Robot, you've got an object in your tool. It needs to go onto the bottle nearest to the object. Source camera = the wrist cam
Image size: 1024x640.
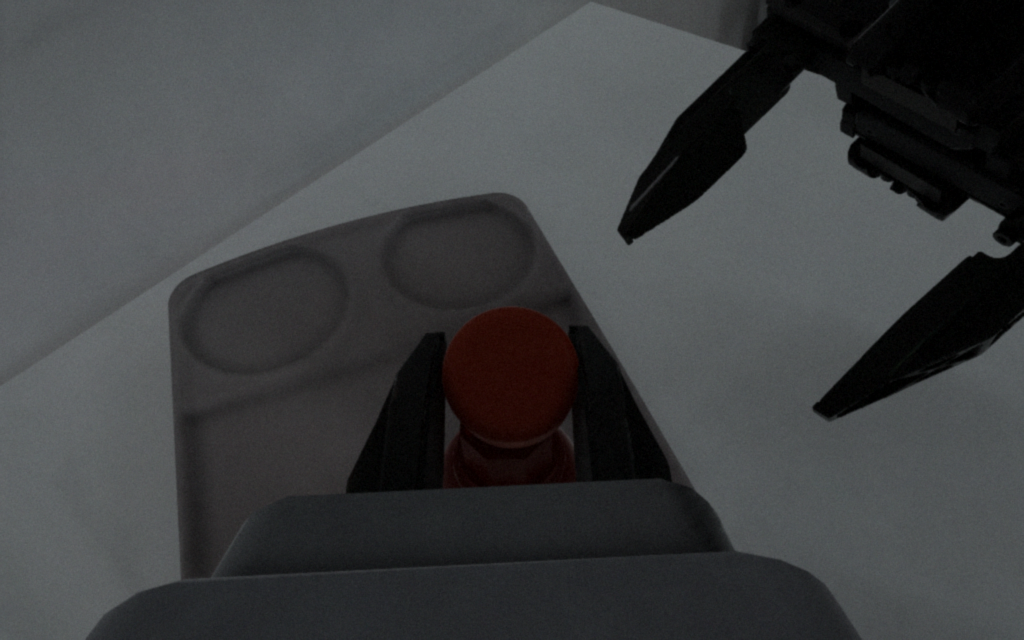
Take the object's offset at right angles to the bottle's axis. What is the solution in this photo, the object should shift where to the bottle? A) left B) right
A

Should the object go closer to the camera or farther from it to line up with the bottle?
Closer

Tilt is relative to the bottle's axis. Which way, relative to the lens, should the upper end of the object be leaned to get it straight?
Away from the lens

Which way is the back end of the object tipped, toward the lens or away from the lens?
Toward the lens

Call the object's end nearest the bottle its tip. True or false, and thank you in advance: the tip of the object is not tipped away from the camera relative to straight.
False
